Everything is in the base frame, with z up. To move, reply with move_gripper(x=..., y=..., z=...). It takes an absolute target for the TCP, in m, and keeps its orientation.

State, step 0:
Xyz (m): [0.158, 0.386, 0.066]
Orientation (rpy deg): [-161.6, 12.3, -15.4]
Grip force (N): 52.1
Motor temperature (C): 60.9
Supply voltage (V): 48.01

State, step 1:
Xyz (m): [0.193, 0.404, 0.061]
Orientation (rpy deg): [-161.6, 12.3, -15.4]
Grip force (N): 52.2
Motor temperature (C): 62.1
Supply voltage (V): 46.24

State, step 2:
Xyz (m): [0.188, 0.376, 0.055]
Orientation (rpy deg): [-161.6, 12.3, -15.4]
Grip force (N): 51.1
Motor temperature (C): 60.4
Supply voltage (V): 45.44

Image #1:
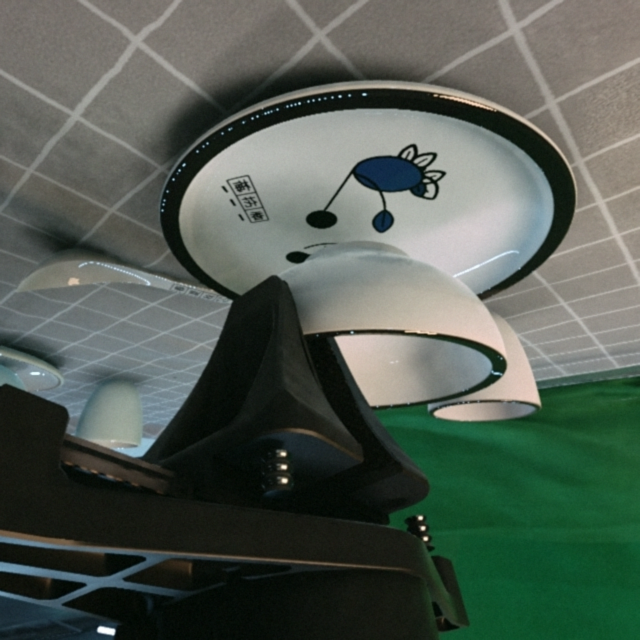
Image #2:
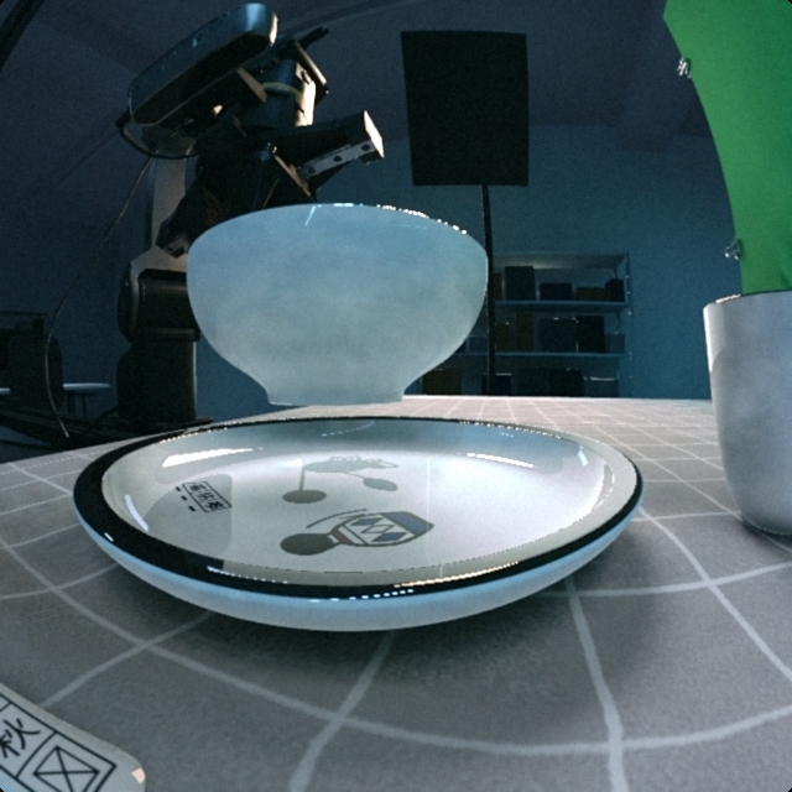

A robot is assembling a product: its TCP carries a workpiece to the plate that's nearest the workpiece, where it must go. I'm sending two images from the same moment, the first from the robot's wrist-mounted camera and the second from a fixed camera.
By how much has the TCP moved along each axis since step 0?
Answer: [0.030, -0.010, -0.011]

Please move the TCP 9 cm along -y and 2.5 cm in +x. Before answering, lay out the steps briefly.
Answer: Now at [0.188, 0.376, 0.055]
Move by [0.025, -0.090, 0.000]
x: 0.188 + 0.025 = 0.213
y: 0.376 - 0.090 = 0.286
z: 0.055 + 0.000 = 0.055
So: move_gripper(x=0.213, y=0.286, z=0.055)
